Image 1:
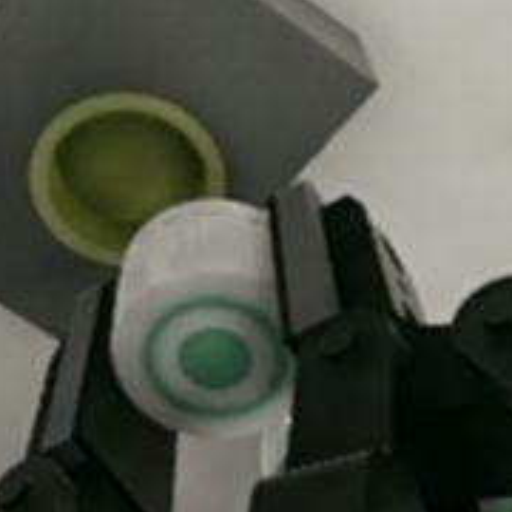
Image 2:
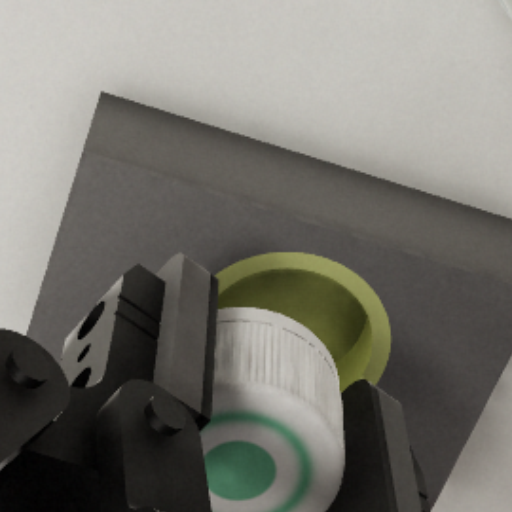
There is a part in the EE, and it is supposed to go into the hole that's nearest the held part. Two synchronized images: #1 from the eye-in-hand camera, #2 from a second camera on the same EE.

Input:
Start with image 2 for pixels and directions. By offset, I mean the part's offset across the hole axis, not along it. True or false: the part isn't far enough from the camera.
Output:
True
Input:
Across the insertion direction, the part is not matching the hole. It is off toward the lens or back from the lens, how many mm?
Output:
Toward the lens, 15.5 mm.
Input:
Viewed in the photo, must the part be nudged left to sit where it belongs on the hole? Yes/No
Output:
No
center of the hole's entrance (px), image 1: (126, 183)
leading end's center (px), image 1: (214, 280)
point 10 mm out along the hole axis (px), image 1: (122, 209)
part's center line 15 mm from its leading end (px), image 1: (214, 339)
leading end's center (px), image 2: (242, 387)
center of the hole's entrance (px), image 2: (285, 343)
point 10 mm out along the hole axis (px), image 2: (286, 374)
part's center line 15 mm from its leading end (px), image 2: (239, 450)
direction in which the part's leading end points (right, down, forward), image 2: [0.00, -0.45, 0.89]
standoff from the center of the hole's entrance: 35.4 mm
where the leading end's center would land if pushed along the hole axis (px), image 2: (245, 271)
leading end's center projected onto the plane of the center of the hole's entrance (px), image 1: (212, 174)
